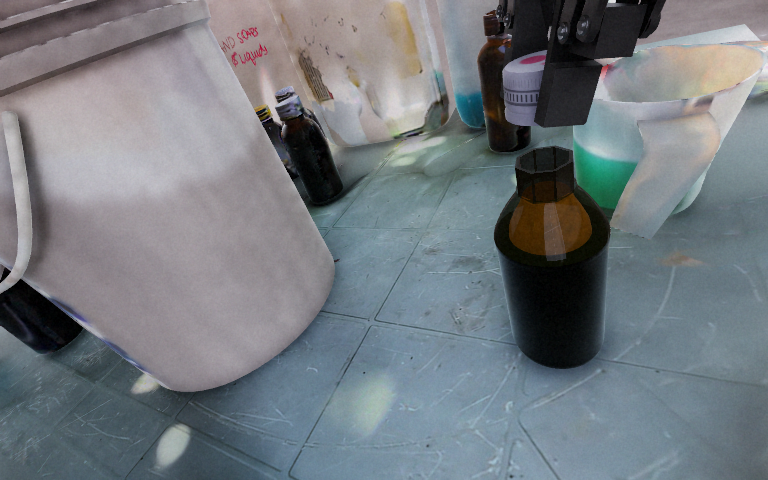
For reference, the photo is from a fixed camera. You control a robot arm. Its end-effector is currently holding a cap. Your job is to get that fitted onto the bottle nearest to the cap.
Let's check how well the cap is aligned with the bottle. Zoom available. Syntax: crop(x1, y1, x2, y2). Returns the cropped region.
crop(440, 20, 630, 210)
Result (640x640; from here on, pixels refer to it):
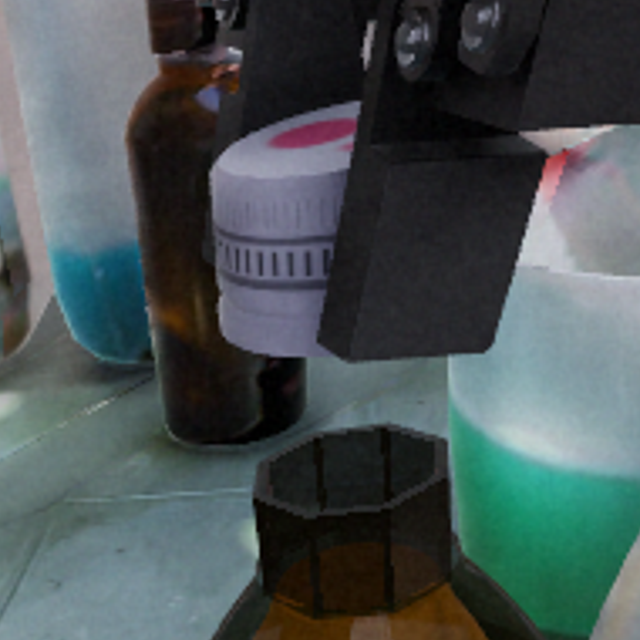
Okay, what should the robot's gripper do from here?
Move the cap 1.6 mm left. Then slide it straight on.
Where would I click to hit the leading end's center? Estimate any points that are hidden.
[353, 304]
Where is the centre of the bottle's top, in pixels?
[349, 467]
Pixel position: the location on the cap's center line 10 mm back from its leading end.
[351, 215]
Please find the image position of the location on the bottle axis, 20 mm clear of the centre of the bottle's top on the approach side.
[338, 312]
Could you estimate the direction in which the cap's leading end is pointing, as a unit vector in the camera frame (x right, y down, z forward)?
[0.27, 0.79, 0.56]
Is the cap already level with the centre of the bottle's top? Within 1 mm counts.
No
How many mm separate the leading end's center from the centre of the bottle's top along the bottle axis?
20.5 mm
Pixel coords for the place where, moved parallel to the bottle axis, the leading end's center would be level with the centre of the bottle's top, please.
[363, 464]
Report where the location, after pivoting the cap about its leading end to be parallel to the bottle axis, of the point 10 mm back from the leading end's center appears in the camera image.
[347, 216]
